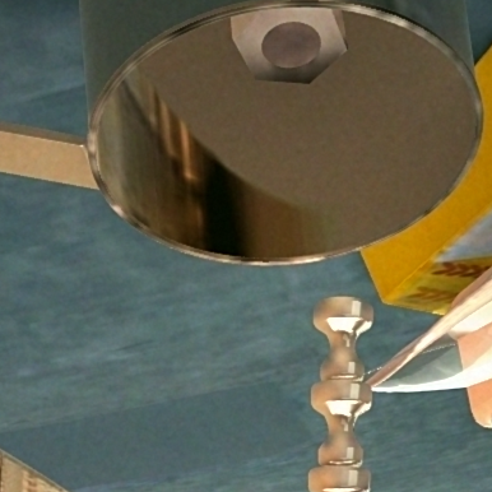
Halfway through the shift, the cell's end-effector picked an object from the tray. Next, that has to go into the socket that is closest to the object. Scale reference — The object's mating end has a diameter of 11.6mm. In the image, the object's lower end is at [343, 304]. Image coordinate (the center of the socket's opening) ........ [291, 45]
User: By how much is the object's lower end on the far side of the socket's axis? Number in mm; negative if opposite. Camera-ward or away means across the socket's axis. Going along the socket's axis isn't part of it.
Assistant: 13

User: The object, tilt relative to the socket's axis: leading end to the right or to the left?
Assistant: right

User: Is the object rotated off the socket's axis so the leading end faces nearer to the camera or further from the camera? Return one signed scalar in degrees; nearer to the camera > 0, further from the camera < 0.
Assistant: 11.3

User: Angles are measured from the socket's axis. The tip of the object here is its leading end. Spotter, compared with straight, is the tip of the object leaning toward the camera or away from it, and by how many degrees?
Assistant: Toward the camera, 11.3°
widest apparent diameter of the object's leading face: 59 px
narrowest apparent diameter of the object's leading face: 18 px
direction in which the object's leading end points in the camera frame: [0.02, -0.97, 0.24]
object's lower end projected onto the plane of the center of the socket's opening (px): [313, 89]
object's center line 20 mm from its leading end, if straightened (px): [356, 398]
